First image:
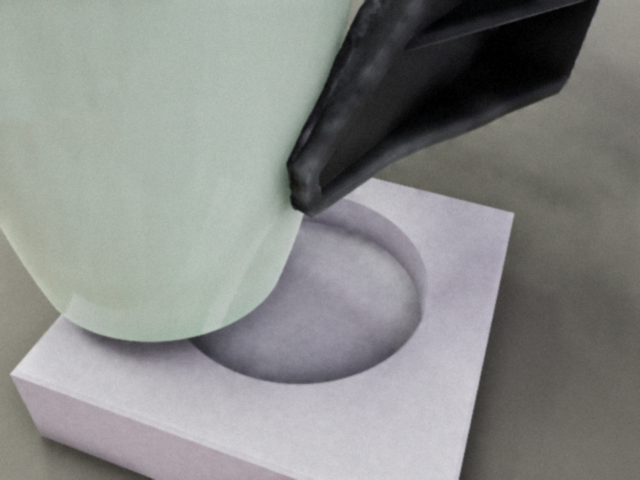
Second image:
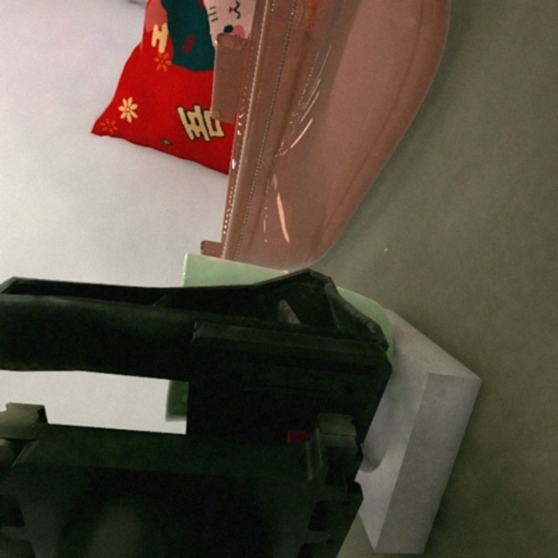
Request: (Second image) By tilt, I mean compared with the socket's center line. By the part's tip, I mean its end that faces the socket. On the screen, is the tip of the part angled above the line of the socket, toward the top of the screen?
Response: Yes

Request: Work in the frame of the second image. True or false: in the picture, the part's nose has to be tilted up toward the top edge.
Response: False

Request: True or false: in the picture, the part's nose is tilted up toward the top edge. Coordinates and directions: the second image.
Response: True

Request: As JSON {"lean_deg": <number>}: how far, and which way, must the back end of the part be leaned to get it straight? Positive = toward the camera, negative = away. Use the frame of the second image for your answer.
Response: {"lean_deg": -4}

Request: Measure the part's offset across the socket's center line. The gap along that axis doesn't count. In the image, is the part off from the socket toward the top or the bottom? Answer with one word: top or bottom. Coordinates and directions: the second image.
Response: top

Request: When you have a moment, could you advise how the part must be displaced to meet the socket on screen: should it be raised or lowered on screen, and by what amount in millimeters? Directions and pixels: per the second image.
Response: Lowered, 31 mm

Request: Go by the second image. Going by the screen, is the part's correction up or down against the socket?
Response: The correction is down on the screen.
